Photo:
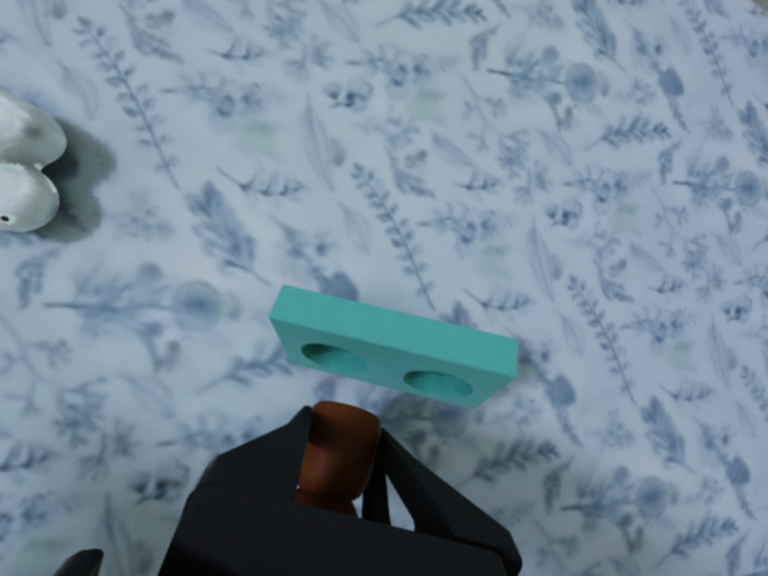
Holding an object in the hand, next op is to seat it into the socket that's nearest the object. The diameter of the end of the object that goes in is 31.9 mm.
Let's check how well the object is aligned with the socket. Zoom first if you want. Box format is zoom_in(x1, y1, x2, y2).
zoom_in(250, 280, 530, 560)
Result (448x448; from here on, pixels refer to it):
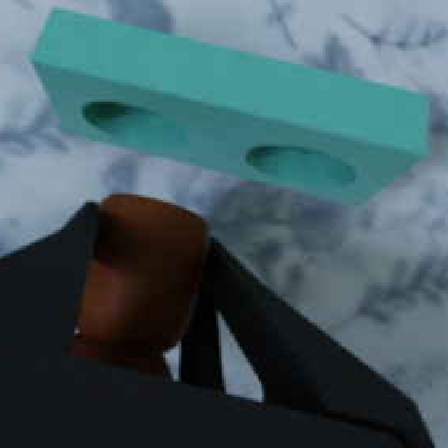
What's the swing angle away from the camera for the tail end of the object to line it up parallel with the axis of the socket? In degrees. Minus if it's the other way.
0
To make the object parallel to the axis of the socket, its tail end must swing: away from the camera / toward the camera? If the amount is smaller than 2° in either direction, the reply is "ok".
ok
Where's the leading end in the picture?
(157, 210)
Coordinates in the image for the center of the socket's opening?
(134, 126)
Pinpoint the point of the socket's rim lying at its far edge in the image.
(131, 143)
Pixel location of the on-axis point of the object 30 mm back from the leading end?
(123, 334)
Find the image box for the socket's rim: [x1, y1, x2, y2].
[81, 101, 188, 148]
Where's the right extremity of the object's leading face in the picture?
(209, 225)
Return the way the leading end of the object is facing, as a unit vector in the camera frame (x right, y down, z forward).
[0.22, -0.82, 0.53]
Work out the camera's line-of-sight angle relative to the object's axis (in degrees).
79°
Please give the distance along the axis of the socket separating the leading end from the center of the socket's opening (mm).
21.2 mm
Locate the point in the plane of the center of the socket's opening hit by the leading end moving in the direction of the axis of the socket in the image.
(177, 138)
